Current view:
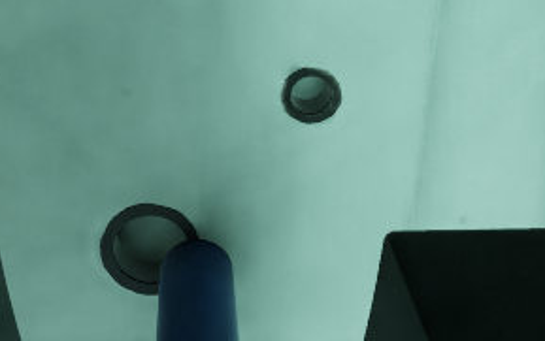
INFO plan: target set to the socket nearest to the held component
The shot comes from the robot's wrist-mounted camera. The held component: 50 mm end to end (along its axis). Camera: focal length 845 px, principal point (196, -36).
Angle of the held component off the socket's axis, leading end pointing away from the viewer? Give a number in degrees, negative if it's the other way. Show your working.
Leading end at (196, 271)
20 mm back along its center line: (197, 327)
If it were straight, that would be at (197, 329)
The difference has a component of 2.0 px toward the viewer
At about 4.48 px/mm, that's 2.0 / 4.48 = 0.4 mm
Its rear end leans asin(0.4 / 20) = 1° that way, so its leading end points away from the viewer
Answer: 1
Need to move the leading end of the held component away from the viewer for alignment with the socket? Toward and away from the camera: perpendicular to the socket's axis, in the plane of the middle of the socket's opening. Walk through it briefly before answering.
Leading end at (196, 271), socket at (150, 250)
Gap along the axis ≈ 1.7 mm
Pushed straight in, it lands at (196, 266)
Its miss has a component of 15.0 px away from the viewer
Scale that way ≈ 4.06 px/mm
Offset = 15.0 / 4.06 = 3.7 mm
Answer: no
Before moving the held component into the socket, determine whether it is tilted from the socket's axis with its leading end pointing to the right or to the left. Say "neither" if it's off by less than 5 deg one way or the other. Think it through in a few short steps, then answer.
Leading end at (196, 271)
20 mm back along its center line: (197, 327)
If it were straight, that would be at (197, 329)
The difference has a component of 0.0 px to the left
At about 5.1 px/mm, that's 0.0 / 5.1 = 0.0 mm
Its rear end leans asin(0.0 / 20) = 0° that way
Answer: neither
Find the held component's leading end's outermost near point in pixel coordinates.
(198, 237)
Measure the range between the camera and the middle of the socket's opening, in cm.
19.6 cm
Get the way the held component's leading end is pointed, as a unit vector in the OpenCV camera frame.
[-0.01, -0.20, 0.98]
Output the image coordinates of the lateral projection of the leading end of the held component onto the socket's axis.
(150, 254)
